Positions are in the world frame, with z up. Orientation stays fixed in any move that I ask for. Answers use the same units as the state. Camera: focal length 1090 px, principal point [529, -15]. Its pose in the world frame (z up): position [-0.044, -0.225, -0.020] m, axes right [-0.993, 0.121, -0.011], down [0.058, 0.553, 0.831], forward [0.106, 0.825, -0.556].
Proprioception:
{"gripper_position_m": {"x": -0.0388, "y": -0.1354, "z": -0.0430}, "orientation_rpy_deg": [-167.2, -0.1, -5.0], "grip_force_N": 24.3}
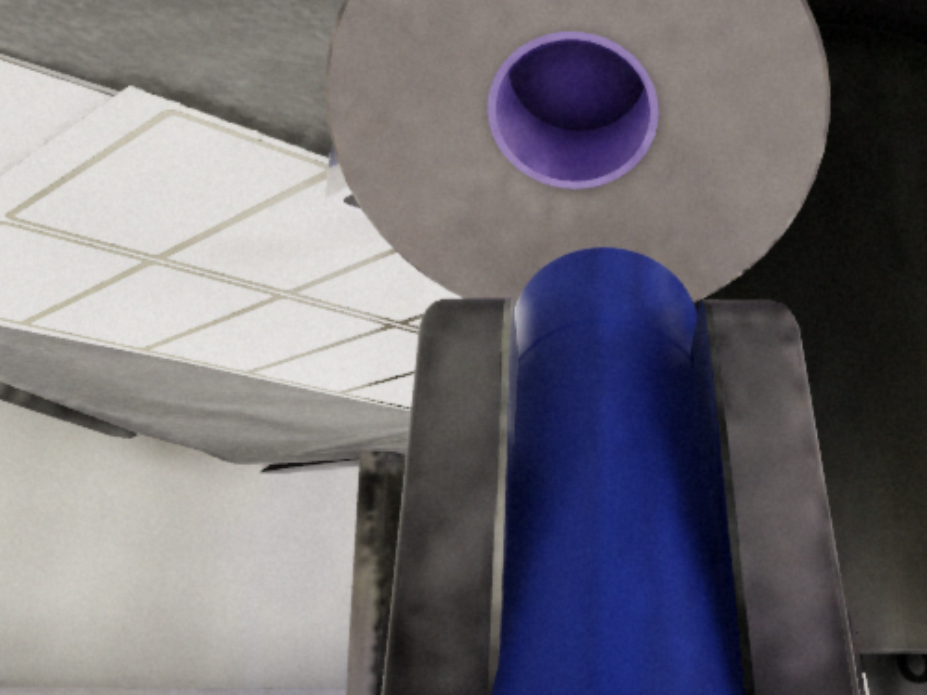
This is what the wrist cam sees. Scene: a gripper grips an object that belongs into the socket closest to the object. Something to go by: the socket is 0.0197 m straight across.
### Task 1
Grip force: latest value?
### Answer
24.3 N
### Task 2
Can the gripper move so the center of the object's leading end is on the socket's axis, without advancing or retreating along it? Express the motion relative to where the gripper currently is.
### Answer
{"x": 0.0047, "y": -0.0029, "z": -0.0023}
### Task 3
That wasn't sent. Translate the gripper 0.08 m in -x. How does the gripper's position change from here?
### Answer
{"x": -0.0800, "y": 0.0000, "z": 0.0000}
